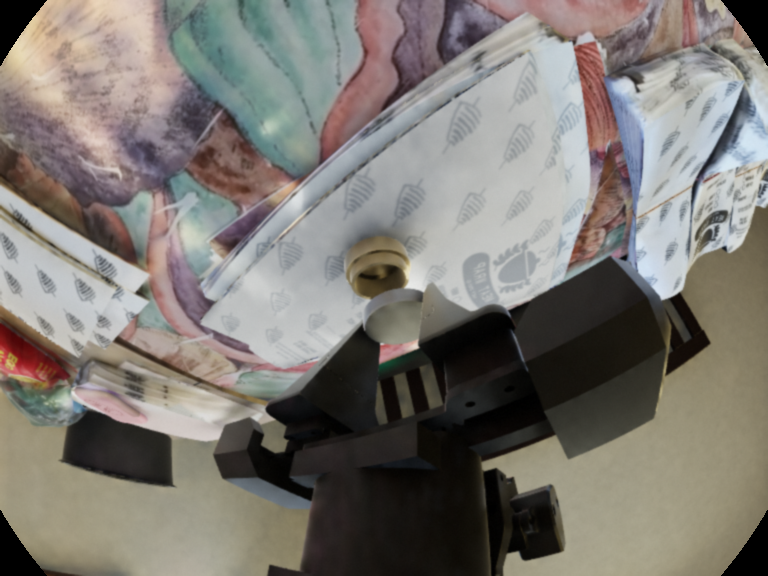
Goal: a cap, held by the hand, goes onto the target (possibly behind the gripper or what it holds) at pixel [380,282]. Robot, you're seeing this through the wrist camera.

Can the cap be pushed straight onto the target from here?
No. Swing the cap's back end 2° right and 6° away from the camera, pivoting on its leading end. Move the cap 6.0 mm left and 3.6 mm towards the camera. Then push it straight on.

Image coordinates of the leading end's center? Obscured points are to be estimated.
(398, 312)

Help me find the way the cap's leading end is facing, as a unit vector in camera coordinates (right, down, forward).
[-0.12, -0.72, 0.68]

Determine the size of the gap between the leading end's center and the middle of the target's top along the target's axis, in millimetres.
20.6 mm

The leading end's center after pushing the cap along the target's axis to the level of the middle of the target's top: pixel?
(391, 283)

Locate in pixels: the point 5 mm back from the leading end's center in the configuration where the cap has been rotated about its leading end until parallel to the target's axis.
(400, 320)
